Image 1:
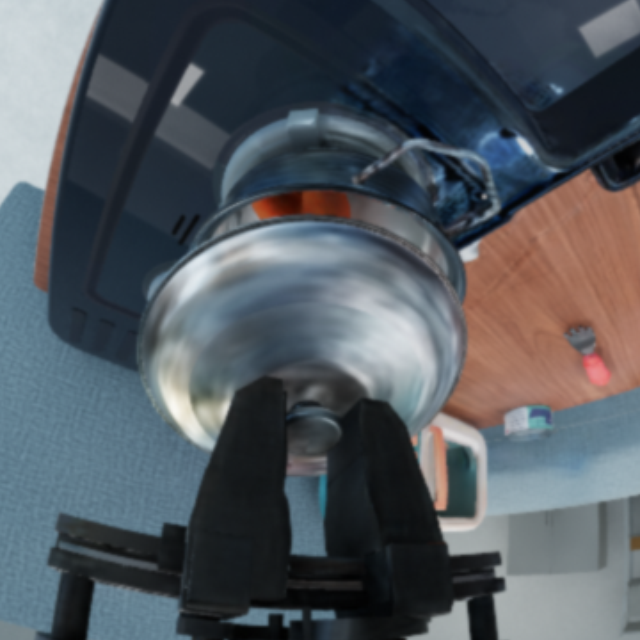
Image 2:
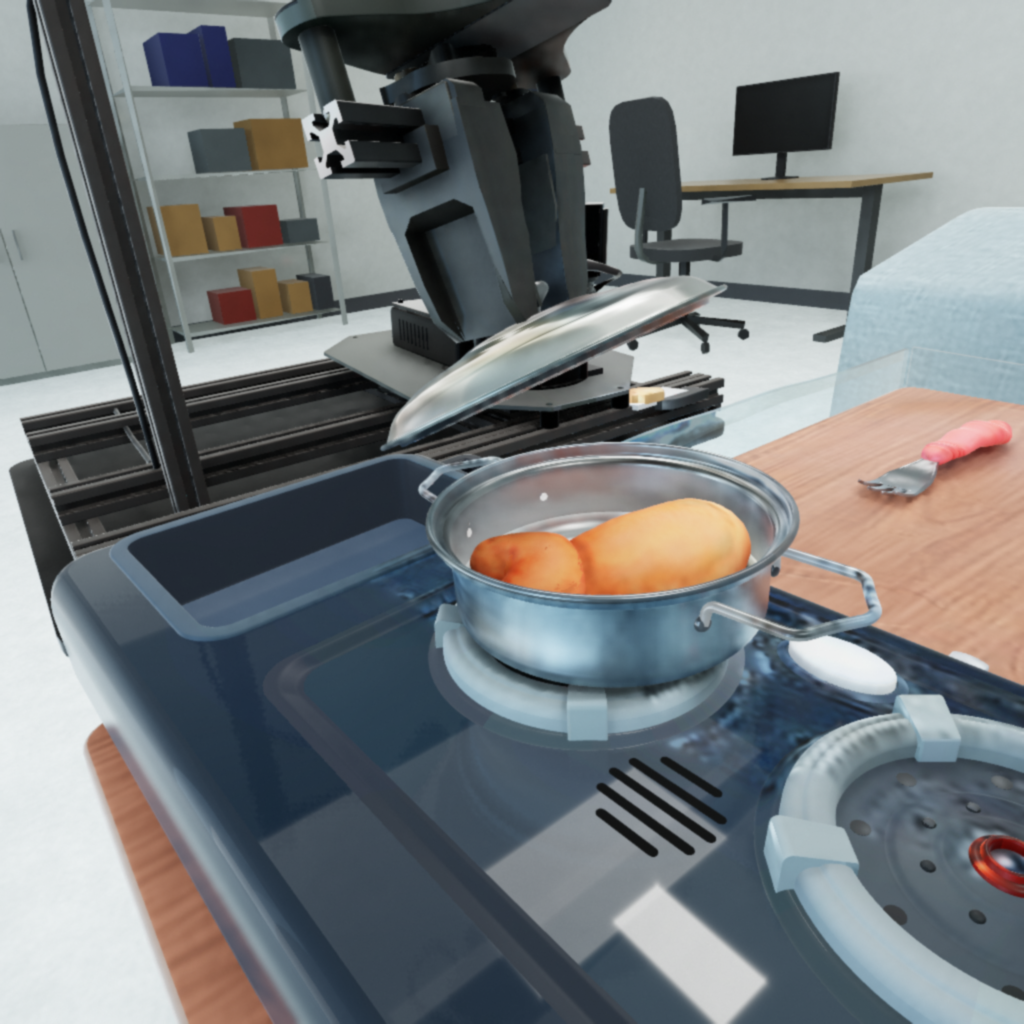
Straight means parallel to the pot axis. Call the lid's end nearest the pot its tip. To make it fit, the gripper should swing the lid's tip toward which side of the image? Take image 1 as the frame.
Right
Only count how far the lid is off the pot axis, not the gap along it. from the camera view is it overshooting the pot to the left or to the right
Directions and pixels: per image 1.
to the left
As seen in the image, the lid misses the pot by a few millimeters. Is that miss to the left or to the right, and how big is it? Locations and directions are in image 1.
To the left, 3.1 mm
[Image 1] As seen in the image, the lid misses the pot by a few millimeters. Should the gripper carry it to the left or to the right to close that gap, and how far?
To the right, 3.1 mm
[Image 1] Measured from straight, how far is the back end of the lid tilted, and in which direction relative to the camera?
25.3°, toward the camera
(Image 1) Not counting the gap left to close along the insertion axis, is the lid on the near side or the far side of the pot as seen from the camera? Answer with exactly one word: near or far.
near
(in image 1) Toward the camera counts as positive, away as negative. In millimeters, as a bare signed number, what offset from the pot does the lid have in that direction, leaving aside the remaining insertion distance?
13.5
